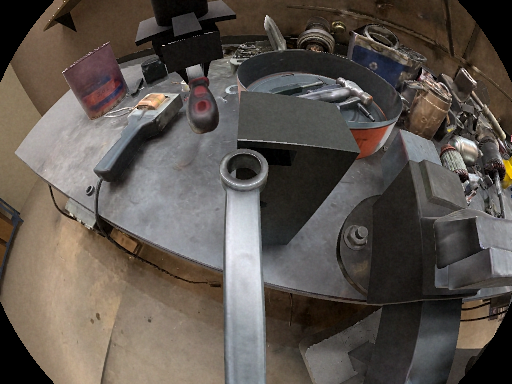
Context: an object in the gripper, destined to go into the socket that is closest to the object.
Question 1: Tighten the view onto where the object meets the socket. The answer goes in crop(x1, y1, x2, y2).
crop(120, 110, 320, 310)
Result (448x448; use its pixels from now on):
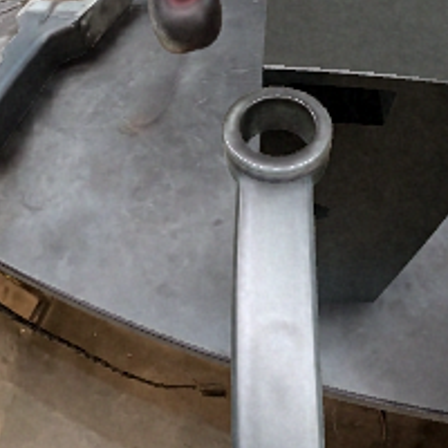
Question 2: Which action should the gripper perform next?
Twist the object 3° clockwise, as seen from its back end. Shift the object 1.21 cm right and 0.32 cm away from the camera. Then push it straight in.
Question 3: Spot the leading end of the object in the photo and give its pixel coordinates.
(278, 101)
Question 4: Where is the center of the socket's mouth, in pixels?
(340, 105)
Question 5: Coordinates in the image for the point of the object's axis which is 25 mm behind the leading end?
(275, 216)
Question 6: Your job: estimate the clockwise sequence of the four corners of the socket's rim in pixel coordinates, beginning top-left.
(289, 83), (397, 91), (383, 126), (285, 120)
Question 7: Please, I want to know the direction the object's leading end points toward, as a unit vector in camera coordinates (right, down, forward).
[-0.02, -0.84, 0.54]
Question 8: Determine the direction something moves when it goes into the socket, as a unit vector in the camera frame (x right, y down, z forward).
[-0.02, -0.85, 0.53]
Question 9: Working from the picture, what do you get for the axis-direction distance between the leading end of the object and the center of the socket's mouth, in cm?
0.11
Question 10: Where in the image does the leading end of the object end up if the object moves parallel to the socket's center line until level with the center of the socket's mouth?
(278, 97)
